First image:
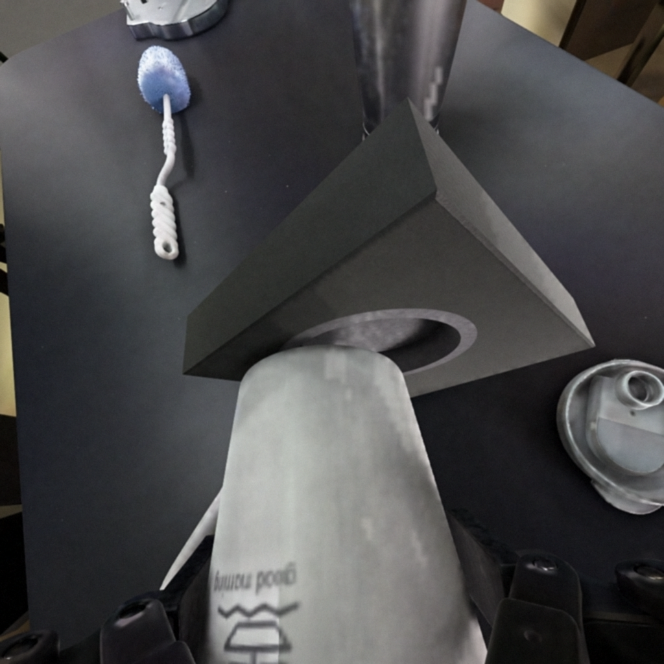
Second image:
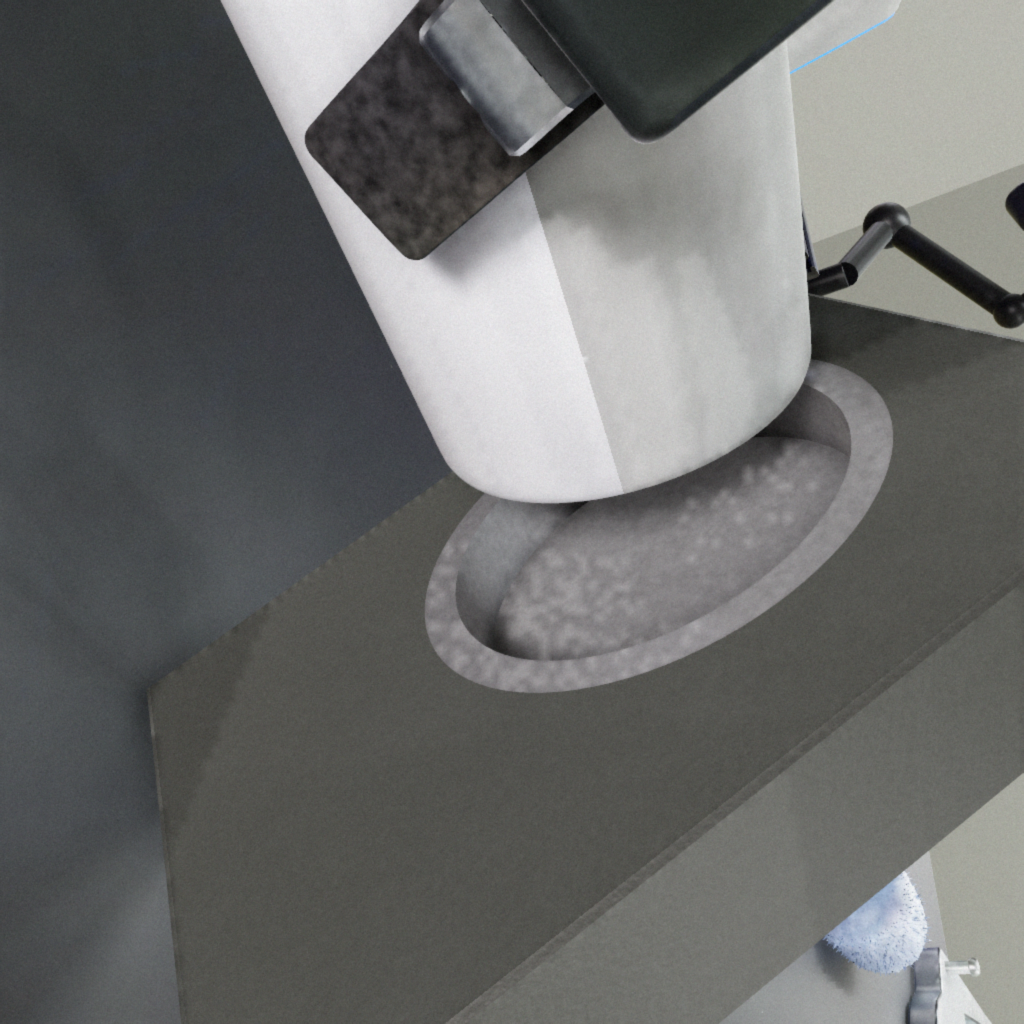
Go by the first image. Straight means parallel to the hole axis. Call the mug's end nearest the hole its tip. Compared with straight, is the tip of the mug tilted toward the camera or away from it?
The tip is tilted 11.1° away from the camera.

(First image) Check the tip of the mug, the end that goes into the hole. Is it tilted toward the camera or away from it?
Away from it

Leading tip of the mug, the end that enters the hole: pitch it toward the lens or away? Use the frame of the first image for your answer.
Toward the lens

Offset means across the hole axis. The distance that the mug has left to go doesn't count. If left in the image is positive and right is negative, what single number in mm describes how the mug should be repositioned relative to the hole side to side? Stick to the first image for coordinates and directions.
-24.7 mm

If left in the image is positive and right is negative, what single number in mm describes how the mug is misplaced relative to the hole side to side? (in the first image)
+24.7 mm

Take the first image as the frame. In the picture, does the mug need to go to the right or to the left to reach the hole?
It needs to go to the right.

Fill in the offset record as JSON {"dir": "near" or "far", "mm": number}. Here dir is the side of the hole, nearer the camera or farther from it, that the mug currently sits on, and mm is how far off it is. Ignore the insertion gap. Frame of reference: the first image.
{"dir": "far", "mm": 4.6}

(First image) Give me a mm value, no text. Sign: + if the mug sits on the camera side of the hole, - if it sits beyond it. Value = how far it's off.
-4.6
